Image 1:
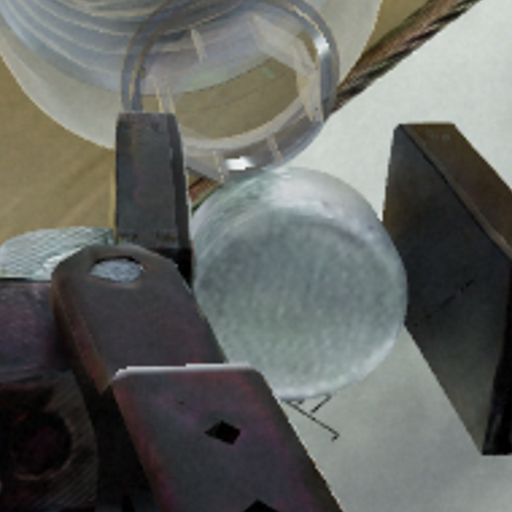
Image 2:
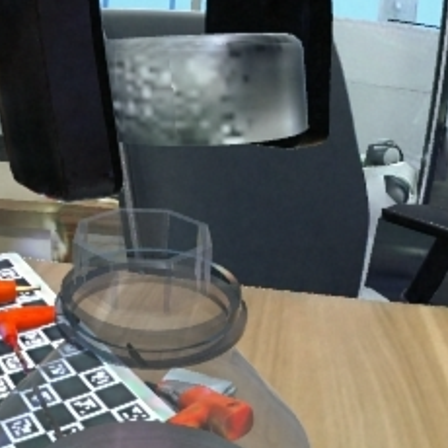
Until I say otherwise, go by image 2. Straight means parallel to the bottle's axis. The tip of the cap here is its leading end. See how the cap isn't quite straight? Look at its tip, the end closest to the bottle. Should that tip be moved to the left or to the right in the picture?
Left
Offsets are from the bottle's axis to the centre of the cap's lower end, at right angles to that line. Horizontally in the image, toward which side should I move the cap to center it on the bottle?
The left.
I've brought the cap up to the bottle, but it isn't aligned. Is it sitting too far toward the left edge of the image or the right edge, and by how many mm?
The right edge, 7.4 mm
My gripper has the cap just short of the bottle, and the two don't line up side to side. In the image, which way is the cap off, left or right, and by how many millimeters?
Right, 7.4 mm
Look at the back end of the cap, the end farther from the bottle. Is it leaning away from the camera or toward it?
Away
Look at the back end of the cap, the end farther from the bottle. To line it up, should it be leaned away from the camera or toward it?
Toward it
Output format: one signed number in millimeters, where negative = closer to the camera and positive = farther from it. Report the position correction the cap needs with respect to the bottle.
7.2
